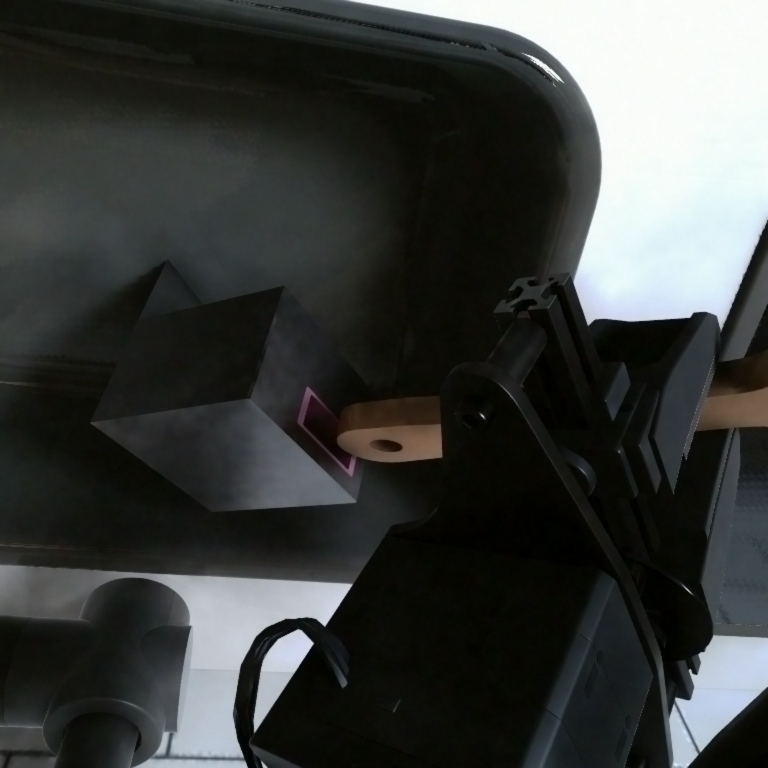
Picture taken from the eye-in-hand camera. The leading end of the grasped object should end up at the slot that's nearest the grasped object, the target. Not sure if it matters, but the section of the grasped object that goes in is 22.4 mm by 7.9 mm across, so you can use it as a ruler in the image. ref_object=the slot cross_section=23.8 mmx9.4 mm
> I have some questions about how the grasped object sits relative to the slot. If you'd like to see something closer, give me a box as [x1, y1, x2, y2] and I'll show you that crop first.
[240, 310, 470, 540]
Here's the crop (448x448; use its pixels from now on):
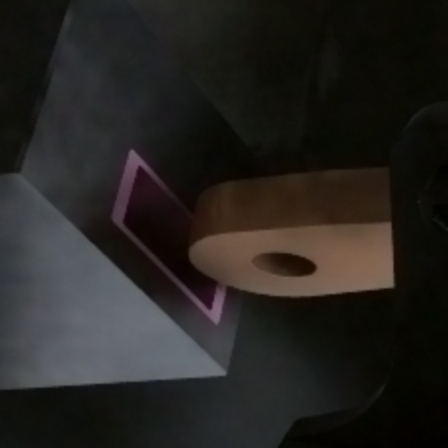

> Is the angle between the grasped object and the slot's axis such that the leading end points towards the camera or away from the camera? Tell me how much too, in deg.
4 degrees away

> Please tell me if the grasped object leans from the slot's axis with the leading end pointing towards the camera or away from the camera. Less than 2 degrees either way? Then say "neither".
Away

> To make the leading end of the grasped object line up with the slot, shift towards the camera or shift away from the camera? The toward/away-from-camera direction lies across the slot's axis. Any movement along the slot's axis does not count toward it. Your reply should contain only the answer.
Towards

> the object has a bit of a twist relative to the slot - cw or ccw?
ccw

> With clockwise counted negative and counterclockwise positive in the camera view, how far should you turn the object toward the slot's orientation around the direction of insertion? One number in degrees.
-8°
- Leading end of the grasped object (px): (206, 247)
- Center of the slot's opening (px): (176, 239)
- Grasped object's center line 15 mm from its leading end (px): (297, 237)
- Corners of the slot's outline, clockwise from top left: (138, 163), (224, 255), (211, 311), (122, 222)
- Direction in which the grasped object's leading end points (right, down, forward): [-0.84, 0.13, 0.52]
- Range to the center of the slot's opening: 19.7 cm
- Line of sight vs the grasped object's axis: 55 degrees
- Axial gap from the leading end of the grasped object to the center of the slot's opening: 1.7 mm
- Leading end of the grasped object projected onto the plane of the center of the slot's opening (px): (195, 248)
